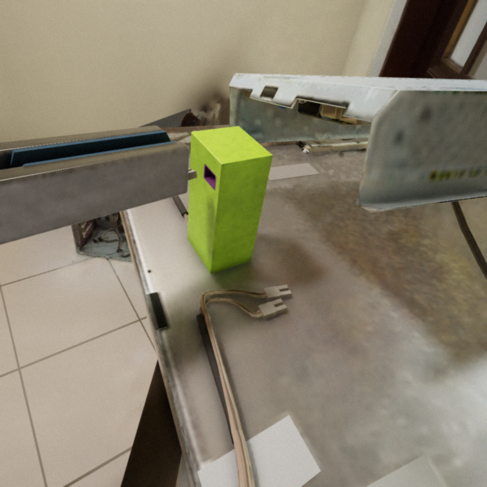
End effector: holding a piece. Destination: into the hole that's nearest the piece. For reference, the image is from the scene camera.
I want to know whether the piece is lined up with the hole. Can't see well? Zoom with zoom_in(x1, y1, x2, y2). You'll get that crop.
zoom_in(160, 120, 260, 220)
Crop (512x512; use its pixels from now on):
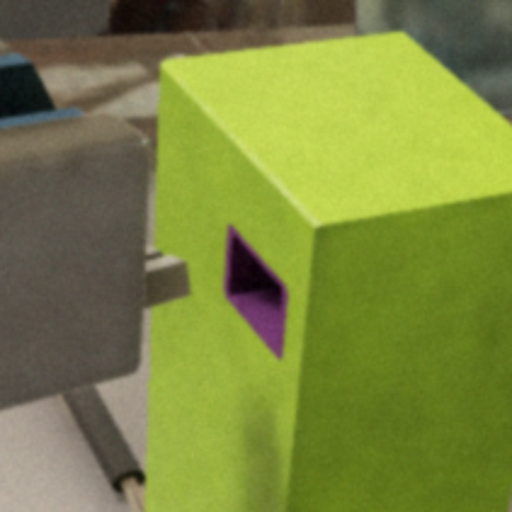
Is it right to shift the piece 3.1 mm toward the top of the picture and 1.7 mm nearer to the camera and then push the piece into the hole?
Not yet. That move goes the wrong way. Tilt the piece's back end 5° toward the top of the picture and 7° further from the camera, pivoting on its leading end. Turn it 16° clockwise, as seen from its back end. Move the piece 3.1 mm toward the bottom of the picture and 1.7 mm nearer to the camera. Then guide it straight in.
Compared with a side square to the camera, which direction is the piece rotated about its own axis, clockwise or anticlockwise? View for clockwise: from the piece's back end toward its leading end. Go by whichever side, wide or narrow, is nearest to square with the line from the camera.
clockwise
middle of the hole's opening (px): (254, 291)
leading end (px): (169, 270)
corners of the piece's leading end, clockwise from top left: (147, 243), (186, 259), (191, 296), (152, 279)
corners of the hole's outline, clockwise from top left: (232, 232), (283, 289), (277, 351), (228, 293)
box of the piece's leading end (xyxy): [147, 243, 191, 296]
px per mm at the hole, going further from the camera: 4.8
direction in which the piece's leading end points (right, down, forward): [0.77, -0.35, 0.53]
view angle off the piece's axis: 62°
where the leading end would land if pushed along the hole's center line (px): (239, 257)
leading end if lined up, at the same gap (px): (184, 305)
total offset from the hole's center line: 3.5 mm
